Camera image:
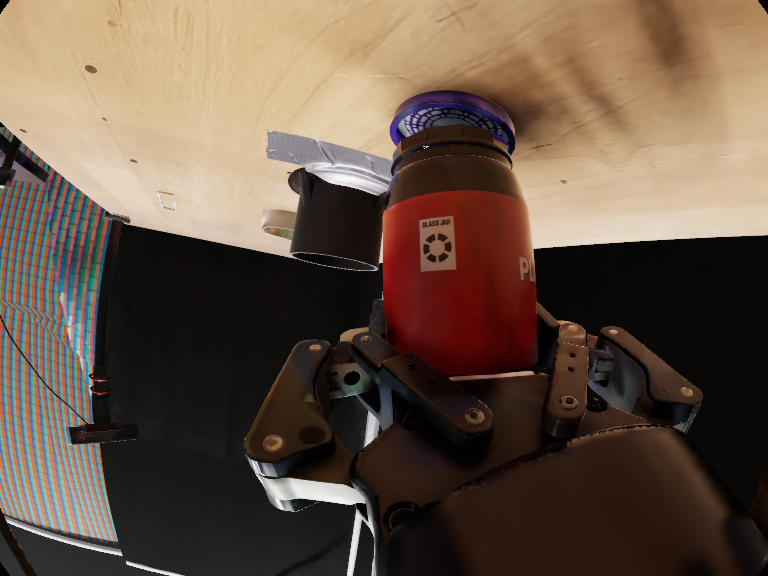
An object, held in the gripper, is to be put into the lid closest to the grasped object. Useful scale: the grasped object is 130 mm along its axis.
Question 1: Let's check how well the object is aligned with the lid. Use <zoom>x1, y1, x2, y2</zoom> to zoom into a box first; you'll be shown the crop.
<zoom>200, 50, 640, 490</zoom>
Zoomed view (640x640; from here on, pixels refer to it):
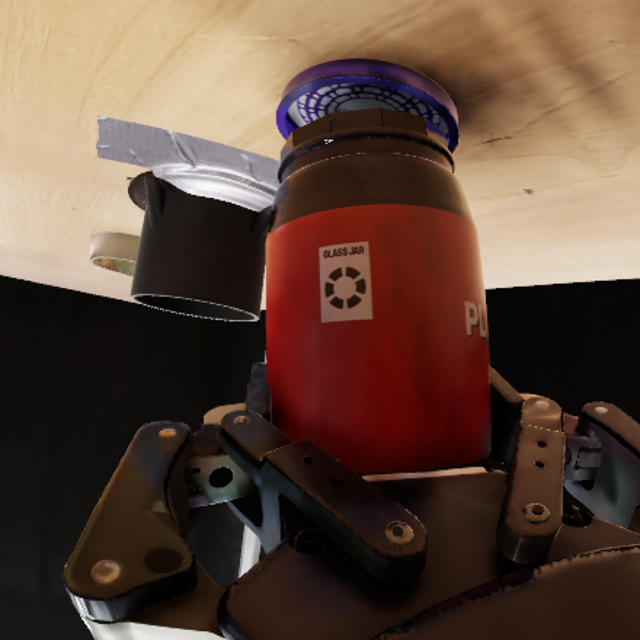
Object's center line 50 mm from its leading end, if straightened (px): [349, 284]
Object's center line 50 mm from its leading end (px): [374, 286]

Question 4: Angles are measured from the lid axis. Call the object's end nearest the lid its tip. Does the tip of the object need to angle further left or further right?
Further right

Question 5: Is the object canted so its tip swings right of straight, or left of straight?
Left
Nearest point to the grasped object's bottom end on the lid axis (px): [365, 149]
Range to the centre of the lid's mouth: 17.8 cm
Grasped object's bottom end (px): [364, 150]
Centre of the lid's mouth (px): [366, 132]
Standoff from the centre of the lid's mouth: 7 mm
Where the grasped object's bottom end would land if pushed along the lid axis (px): [365, 133]
